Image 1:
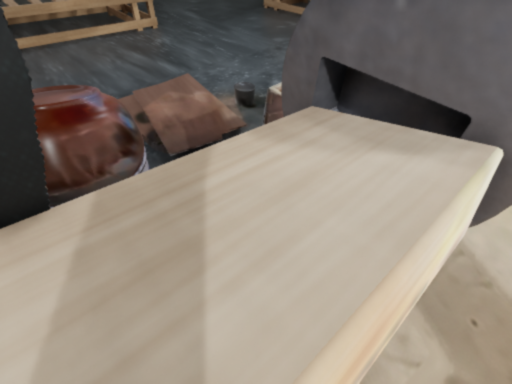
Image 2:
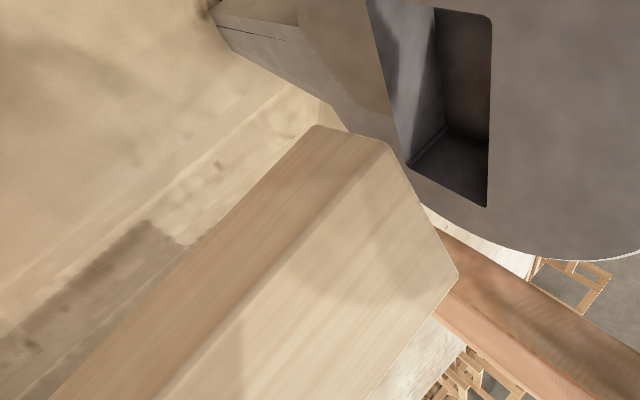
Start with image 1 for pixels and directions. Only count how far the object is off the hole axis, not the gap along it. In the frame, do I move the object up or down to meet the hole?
up
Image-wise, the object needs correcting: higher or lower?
Higher
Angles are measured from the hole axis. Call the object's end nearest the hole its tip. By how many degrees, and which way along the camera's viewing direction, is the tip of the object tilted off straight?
4° away from the camera
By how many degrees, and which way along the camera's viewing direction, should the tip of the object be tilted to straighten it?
4° toward the camera
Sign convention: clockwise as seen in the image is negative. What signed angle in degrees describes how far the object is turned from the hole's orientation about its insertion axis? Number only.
13
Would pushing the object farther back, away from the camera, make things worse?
No
